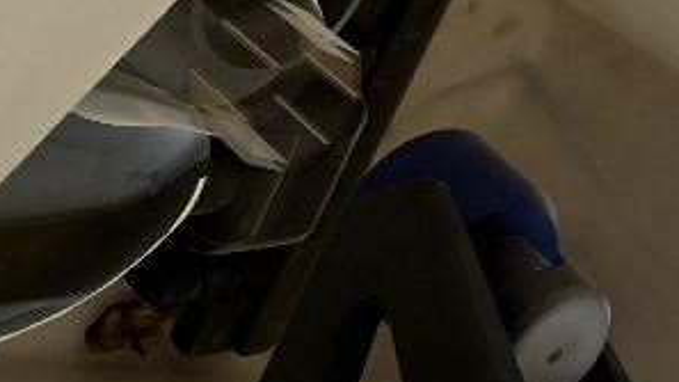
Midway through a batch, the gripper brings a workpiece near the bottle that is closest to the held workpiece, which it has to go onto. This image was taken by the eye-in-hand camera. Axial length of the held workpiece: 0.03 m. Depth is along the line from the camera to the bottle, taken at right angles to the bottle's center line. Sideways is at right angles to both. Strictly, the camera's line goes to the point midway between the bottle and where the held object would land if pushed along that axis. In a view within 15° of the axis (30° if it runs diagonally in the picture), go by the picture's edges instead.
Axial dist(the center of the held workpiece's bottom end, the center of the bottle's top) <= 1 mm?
No
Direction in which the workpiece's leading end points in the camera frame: [-0.54, -0.44, 0.72]
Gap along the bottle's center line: 17.4 mm

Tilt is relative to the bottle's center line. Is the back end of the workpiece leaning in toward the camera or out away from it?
toward
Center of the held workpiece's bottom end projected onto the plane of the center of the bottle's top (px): (344, 141)
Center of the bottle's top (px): (305, 108)
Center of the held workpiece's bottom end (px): (423, 212)
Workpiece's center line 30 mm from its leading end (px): (554, 355)

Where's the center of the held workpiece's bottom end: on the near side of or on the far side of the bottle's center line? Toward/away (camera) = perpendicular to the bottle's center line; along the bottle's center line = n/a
Far side
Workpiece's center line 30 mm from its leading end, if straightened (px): (586, 356)
